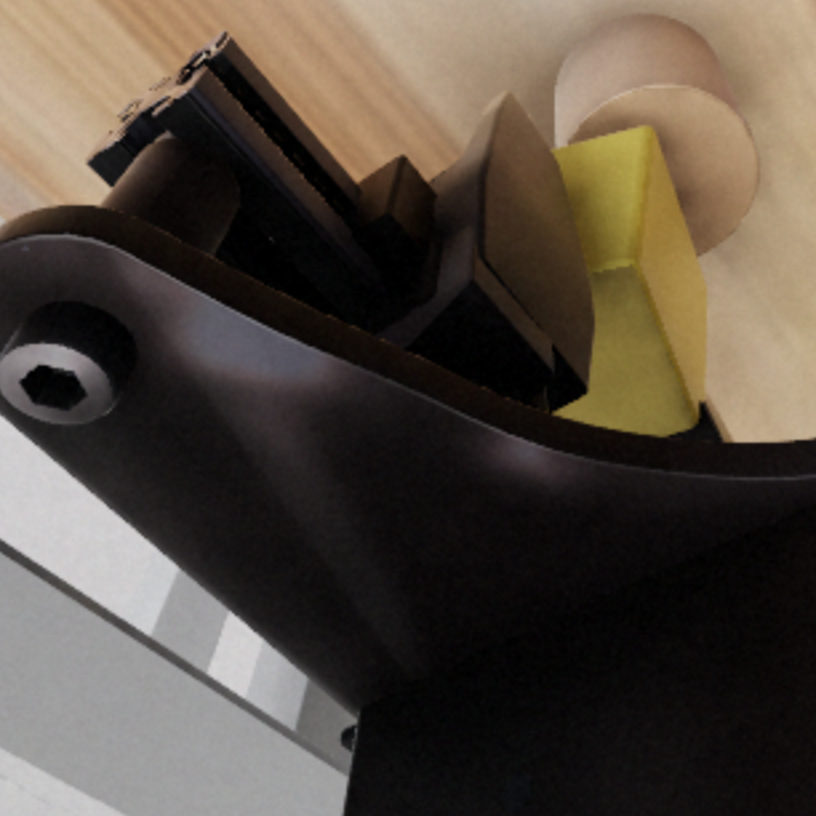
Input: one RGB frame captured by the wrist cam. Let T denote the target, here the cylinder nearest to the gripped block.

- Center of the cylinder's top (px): [658, 182]
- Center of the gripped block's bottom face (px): [578, 233]
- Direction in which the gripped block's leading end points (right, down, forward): [0.14, -0.64, 0.75]

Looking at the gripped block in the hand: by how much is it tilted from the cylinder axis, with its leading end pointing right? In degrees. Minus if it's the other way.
10

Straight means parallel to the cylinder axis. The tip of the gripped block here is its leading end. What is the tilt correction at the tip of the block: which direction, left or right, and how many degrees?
Left, 10°

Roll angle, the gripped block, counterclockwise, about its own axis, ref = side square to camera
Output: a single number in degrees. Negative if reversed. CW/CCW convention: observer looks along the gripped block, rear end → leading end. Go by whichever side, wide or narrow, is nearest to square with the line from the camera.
29

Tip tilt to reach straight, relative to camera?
4° away from the camera.

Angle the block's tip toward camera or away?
away

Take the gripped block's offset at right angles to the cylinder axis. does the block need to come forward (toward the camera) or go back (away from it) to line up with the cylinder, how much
forward, 2.7 mm

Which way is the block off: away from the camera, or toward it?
away
